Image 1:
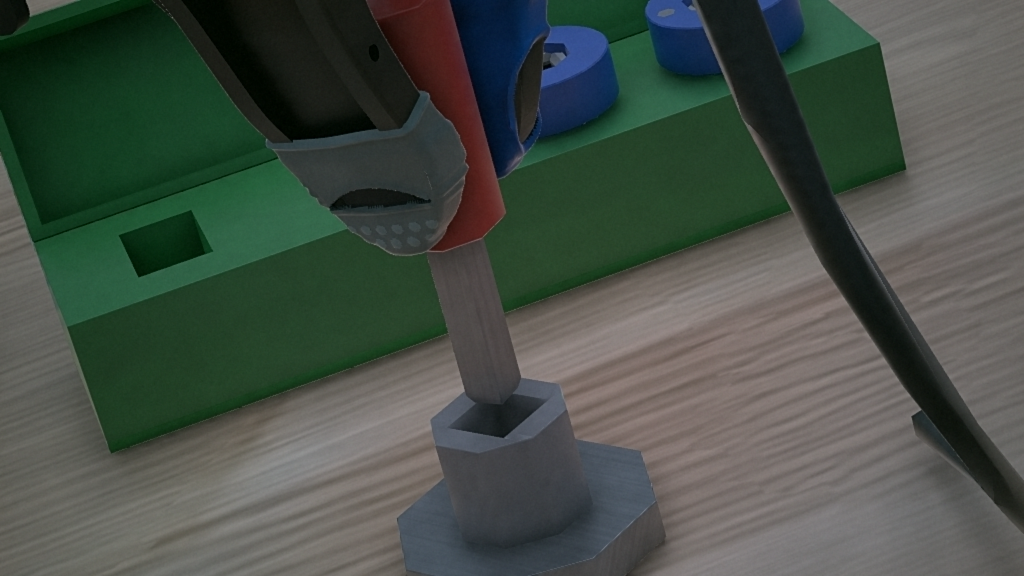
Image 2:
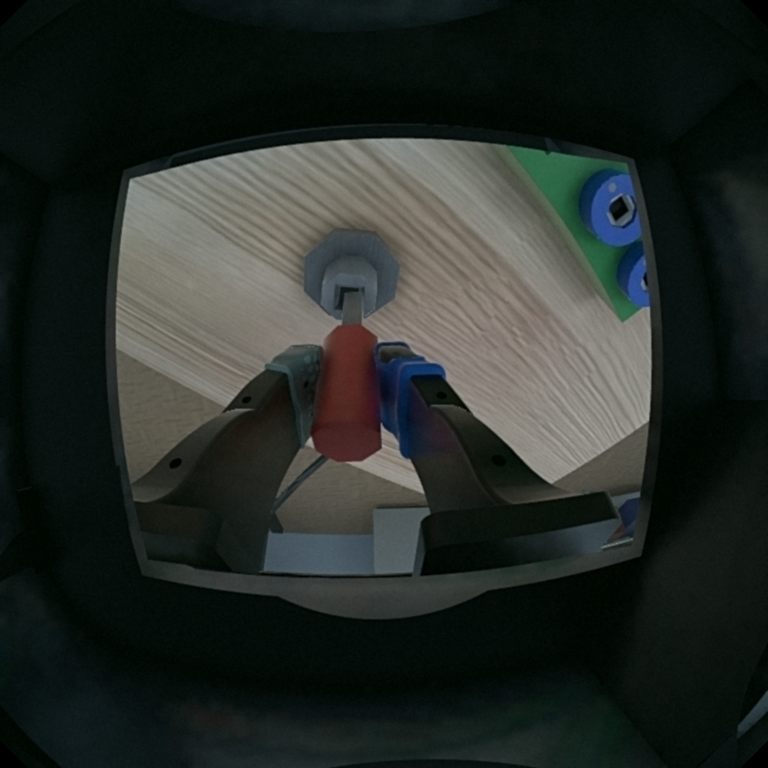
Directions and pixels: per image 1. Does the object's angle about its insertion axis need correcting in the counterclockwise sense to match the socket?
No.
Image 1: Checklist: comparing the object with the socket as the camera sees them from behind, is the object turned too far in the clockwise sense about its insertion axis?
No
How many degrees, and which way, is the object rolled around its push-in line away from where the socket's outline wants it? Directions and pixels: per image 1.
9° counterclockwise.
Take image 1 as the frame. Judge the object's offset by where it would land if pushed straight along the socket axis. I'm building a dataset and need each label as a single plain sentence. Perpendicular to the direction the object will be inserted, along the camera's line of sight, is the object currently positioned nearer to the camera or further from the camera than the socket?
It is positioned further from the camera.
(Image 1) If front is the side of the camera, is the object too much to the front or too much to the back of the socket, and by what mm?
Too much to the back, 2.9 mm.
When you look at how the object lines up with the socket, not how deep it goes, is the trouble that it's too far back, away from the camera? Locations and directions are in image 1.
Yes
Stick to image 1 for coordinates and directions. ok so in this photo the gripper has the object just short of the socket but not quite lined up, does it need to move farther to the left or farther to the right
farther to the left
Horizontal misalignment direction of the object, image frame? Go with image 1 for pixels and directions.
right
